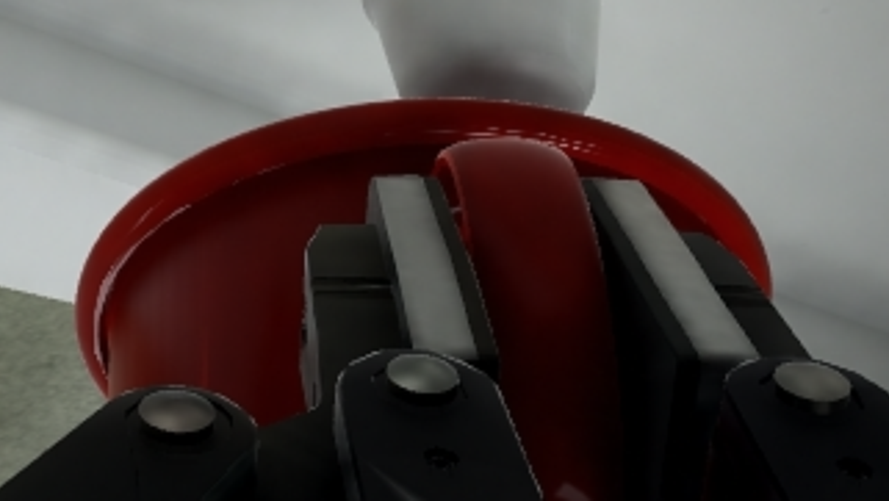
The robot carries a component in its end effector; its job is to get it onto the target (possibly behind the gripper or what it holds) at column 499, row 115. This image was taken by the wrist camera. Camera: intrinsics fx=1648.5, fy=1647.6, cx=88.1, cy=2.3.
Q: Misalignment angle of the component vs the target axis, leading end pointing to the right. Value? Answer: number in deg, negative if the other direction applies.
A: -2
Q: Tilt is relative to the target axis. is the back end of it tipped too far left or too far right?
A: right
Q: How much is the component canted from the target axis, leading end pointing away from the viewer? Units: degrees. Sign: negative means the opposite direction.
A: 7
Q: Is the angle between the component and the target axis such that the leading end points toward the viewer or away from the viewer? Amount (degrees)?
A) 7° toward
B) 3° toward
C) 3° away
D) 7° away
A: D
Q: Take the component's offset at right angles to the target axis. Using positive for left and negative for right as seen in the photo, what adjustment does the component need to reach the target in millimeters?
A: -15 mm
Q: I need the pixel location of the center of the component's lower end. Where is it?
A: (410, 307)
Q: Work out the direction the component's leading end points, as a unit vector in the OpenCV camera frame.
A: [0.04, -0.71, 0.70]
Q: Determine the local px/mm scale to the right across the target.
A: 7.0
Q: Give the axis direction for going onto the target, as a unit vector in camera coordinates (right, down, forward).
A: [0.05, -0.79, 0.60]
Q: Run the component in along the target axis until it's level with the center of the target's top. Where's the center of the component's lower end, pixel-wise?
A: (397, 121)
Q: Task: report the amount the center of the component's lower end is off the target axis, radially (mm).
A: 15
